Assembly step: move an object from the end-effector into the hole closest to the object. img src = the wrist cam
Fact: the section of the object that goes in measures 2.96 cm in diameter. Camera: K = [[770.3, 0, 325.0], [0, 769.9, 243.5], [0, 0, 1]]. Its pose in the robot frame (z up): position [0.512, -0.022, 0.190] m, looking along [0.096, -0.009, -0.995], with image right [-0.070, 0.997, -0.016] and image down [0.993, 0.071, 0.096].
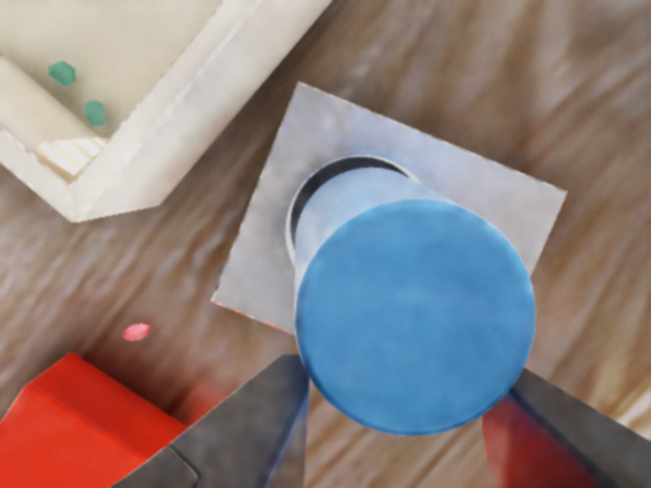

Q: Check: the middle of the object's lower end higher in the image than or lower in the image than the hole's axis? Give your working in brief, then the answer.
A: Leading end at (370, 242), hole at (361, 232)
Gap along the axis ≈ 2.1 mm
Pushed straight in, it lands at (369, 241)
Its miss has a component of 9.1 px toward the bottom of the picture
Scale that way ≈ 4.99 px/mm
Offset = 9.1 / 4.99 = 1.8 mm
=> lower

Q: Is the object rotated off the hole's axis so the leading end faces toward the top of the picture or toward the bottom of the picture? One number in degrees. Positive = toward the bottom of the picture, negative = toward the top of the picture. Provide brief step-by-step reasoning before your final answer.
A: Leading end at (370, 242)
50 mm back along its center line: (406, 300)
If it were straight, that would be at (386, 277)
The difference has a component of 23.4 px toward the bottom of the picture
At about 7.46 px/mm, that's 23.4 / 7.46 = 3.1 mm
Its back end leans asin(3.1 / 50) = 4° that way, so its leading end points toward the top of the picture
=> -4

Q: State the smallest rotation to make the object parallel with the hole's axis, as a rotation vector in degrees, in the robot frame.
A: [3, -3, 0]

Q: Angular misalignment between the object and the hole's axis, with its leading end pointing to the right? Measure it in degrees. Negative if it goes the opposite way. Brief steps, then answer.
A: Leading end at (370, 242)
50 mm back along its center line: (406, 300)
If it were straight, that would be at (386, 277)
The difference has a component of 21.0 px to the right
At about 7.55 px/mm, that's 21.0 / 7.55 = 2.8 mm
Its back end leans asin(2.8 / 50) = 3° that way, so its leading end points to the left
=> -3

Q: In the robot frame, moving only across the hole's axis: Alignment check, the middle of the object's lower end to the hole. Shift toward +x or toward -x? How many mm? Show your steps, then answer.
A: Move to the right ≈ -1.6 mm, along [-0.07, 1.00, 0.00]
Move toward the bottom of the picture ≈ -1.8 mm, along [1.00, 0.07, 0.00]
x: -1.6 × -0.07 + -1.8 × 1.0 = -1.7 mm
=> -x, 1.7 mm

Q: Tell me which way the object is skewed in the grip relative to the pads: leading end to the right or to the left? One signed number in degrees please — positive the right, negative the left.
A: -2

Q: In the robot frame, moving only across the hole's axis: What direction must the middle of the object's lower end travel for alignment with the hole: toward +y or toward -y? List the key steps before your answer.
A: Move to the right ≈ -1.6 mm, along [-0.07, 1.00, 0.00]
Move toward the bottom of the picture ≈ -1.8 mm, along [1.00, 0.07, 0.00]
y: -1.6 × 1.0 + -1.8 × 0.07 = -1.7 mm
=> -y

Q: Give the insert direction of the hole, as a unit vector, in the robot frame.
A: [0.00, 0.00, -1.00]

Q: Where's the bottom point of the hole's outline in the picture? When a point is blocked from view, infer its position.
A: (361, 307)

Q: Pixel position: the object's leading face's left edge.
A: (295, 242)

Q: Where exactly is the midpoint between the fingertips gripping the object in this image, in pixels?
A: (383, 395)

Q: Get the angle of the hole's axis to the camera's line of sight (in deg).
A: 5 degrees

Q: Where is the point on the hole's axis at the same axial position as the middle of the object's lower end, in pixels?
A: (362, 233)
